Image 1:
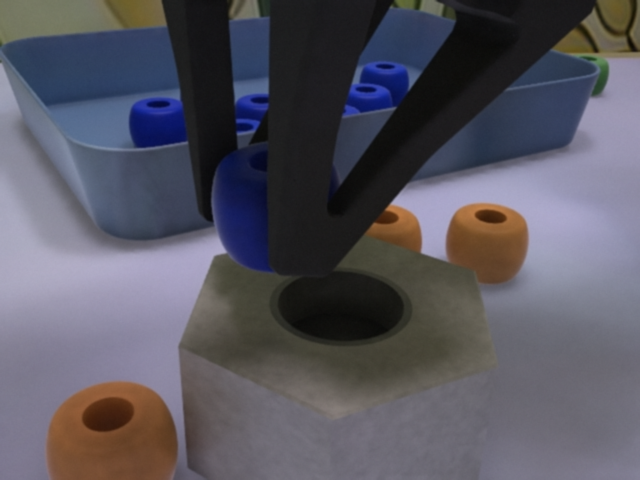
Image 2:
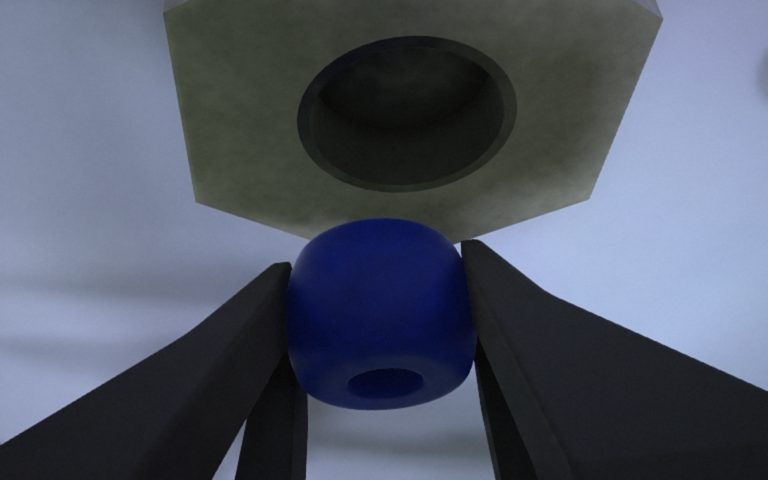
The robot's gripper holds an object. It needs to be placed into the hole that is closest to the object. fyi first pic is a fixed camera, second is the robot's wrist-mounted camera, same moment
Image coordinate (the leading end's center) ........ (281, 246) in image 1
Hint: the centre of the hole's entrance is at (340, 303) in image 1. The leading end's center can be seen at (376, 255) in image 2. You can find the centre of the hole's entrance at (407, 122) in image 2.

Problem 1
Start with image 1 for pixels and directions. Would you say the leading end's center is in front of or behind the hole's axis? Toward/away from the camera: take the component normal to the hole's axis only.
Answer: in front
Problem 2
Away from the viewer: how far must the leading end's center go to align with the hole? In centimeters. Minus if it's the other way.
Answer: 0.1
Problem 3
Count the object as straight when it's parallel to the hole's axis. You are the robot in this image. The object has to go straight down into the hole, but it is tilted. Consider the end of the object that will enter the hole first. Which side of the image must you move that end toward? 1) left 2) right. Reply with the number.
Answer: 1
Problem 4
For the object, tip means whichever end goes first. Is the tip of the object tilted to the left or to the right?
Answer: The tip is tilted to the right.
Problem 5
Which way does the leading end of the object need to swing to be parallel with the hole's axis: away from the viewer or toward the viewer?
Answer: toward
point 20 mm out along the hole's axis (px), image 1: (344, 228)
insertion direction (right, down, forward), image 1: [-0.03, 0.88, 0.47]
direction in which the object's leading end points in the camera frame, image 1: [0.04, 0.86, 0.51]
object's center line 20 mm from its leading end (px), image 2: (385, 376)
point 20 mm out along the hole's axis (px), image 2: (419, 225)
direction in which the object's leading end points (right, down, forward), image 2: [-0.07, -0.85, 0.52]
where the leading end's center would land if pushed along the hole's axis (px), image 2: (370, 178)
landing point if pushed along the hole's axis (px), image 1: (281, 305)
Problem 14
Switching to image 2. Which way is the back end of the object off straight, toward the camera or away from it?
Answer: Away from the camera, by 4.8°.
